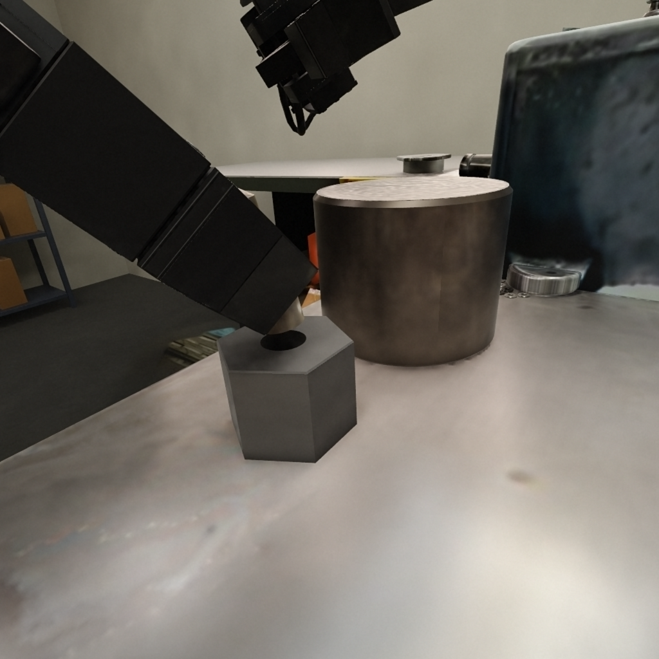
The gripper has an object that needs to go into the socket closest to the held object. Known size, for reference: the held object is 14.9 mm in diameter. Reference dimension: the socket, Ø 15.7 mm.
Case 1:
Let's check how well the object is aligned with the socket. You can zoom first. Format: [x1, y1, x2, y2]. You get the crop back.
[160, 170, 440, 450]
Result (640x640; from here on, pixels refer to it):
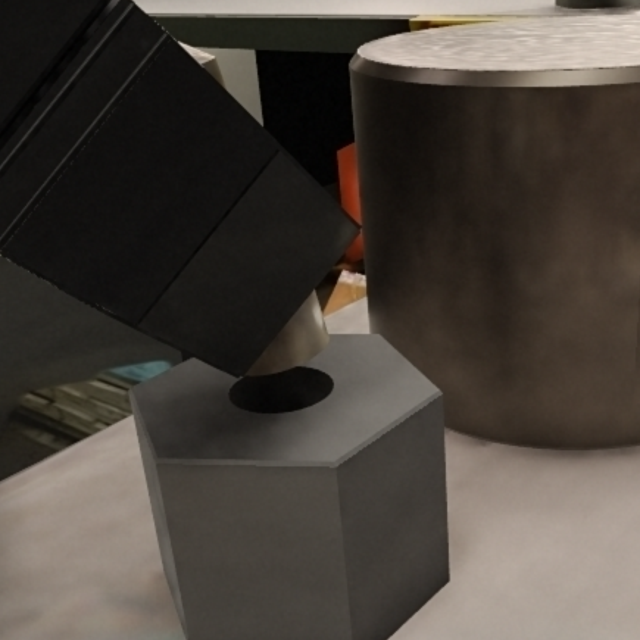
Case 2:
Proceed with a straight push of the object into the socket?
No. Swing the object's rear end 11 degrees right, pivoting on its leading end. Then slide it straight in.
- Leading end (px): [280, 350]
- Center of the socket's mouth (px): [281, 388]
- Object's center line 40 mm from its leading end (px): [189, 78]
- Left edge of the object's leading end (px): [231, 364]
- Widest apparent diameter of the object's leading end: 102 px
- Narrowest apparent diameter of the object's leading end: 39 px
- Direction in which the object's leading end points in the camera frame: [0.24, 0.87, 0.43]
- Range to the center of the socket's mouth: 14.2 cm
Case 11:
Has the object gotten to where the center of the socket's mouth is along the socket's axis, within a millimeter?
No
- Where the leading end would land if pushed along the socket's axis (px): [284, 387]
